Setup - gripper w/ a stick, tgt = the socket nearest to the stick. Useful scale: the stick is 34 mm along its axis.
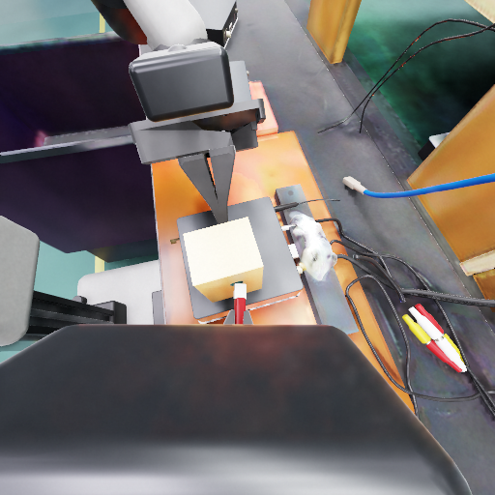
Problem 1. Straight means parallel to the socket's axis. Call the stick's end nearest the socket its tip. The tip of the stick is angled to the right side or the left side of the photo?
It is angled to the right side.
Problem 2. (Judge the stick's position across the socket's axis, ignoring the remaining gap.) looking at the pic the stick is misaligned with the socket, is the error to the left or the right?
to the right
